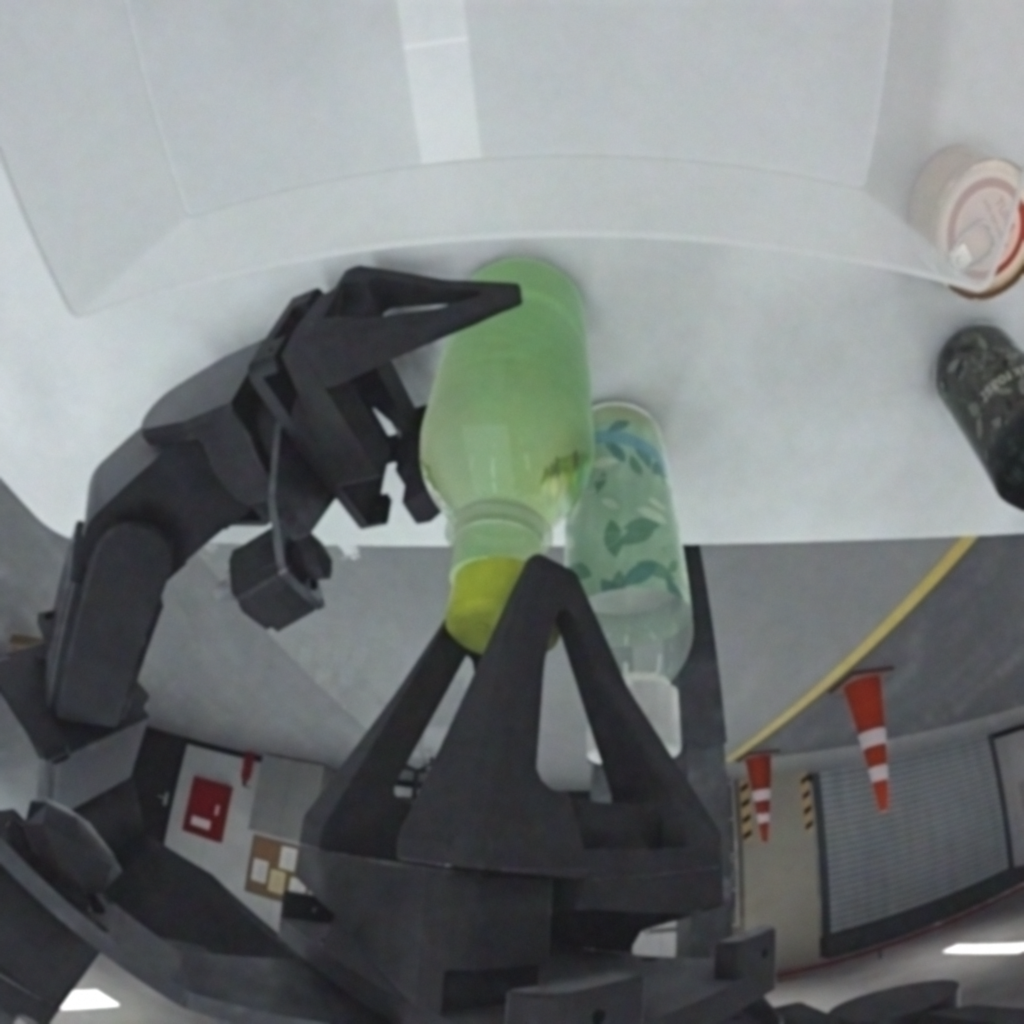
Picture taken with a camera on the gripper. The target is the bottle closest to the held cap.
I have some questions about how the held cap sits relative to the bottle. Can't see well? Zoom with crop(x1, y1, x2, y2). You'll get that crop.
crop(420, 460, 640, 680)
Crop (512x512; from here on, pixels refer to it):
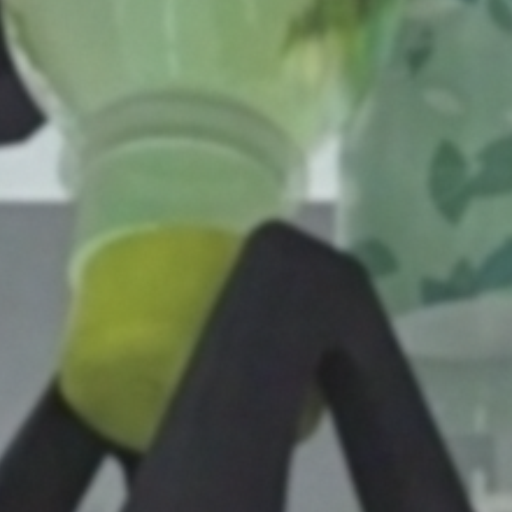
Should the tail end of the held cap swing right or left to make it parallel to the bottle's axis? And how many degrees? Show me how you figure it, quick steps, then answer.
Leading end at [207, 305]
10 mm back along its center line: [194, 379]
If it were straight, that would be at [201, 382]
The difference has a component of 7.6 px left
At about 9.03 px/mm, that's 7.6 / 9.03 = 0.8 mm
Its tail end leans asin(0.8 / 10) = 5° that way, so its leading end points right
Answer: Right, 5°
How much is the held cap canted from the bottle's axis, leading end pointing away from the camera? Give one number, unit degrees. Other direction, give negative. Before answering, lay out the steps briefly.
If it were straight, the held cap would be seen about 60° from end-on
It's seen about 57° from end-on
Its tail end leans 60 - 57 = 3° toward the camera, so its leading end points away from the camera
Answer: 3
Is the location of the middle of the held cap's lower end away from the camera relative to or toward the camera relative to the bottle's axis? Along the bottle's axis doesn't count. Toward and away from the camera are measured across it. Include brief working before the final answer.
Leading end at [207, 305], bottle at [173, 284]
Gap along the axis ≈ 5.8 mm
Pushed straight on, it lands at [210, 263]
Its miss has a component of 24.4 px toward the camera
Scale that way ≈ 4.36 px/mm
Offset = 24.4 / 4.36 = 5.6 mm
Answer: Toward
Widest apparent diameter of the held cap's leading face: 262 px
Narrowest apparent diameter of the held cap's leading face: 142 px
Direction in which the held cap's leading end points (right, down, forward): [0.14, -0.74, 0.66]
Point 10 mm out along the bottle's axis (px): [166, 356]
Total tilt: 6°
